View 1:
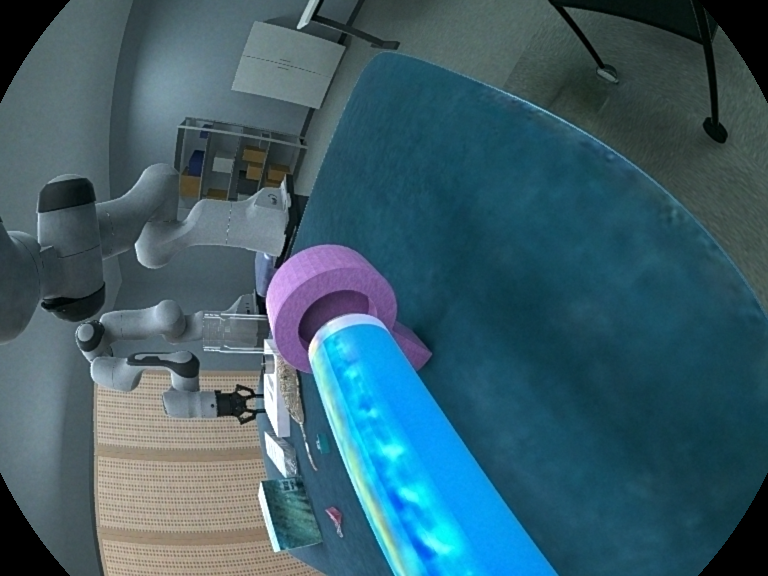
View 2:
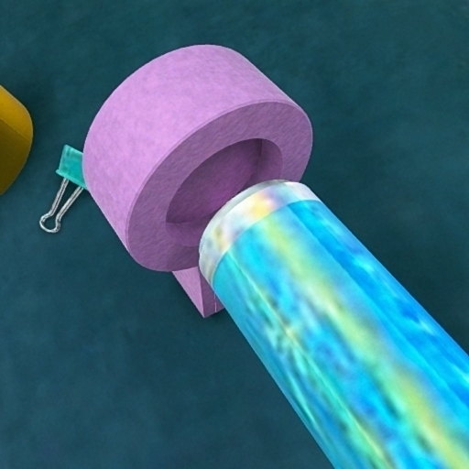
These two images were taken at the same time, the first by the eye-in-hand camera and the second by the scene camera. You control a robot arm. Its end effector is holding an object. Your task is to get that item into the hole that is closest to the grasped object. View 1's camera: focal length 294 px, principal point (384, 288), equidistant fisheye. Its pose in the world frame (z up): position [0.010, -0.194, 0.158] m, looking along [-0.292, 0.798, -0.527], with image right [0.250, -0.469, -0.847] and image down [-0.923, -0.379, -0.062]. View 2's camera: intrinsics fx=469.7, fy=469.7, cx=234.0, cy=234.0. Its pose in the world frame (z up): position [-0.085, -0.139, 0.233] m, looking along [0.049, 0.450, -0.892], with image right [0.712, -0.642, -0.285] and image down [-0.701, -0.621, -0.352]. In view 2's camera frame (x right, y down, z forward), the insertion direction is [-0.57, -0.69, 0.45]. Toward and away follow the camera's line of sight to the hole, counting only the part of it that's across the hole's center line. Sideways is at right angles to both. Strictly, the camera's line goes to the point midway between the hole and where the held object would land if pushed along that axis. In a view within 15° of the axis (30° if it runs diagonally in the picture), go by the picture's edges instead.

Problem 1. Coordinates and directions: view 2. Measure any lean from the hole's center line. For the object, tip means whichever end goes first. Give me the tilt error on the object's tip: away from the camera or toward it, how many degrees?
Away from the camera, 3°
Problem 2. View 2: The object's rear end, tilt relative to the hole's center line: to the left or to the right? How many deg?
1° left
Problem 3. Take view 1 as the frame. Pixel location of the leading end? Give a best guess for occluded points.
(347, 342)
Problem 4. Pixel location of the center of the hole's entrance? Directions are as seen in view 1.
(339, 326)
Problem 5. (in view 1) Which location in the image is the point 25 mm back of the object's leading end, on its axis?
(361, 373)
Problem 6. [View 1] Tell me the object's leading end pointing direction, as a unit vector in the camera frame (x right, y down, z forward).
[-0.38, -0.49, 0.78]
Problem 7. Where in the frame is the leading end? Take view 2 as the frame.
(249, 224)
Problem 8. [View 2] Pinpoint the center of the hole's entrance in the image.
(227, 196)
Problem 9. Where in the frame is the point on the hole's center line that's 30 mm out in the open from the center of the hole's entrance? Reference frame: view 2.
(277, 255)
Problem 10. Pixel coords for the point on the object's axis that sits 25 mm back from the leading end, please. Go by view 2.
(292, 277)
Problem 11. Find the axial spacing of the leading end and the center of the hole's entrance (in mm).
14.9
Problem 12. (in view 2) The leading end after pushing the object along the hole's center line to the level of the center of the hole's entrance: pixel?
(225, 196)
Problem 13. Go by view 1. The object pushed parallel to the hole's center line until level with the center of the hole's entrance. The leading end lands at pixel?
(338, 327)
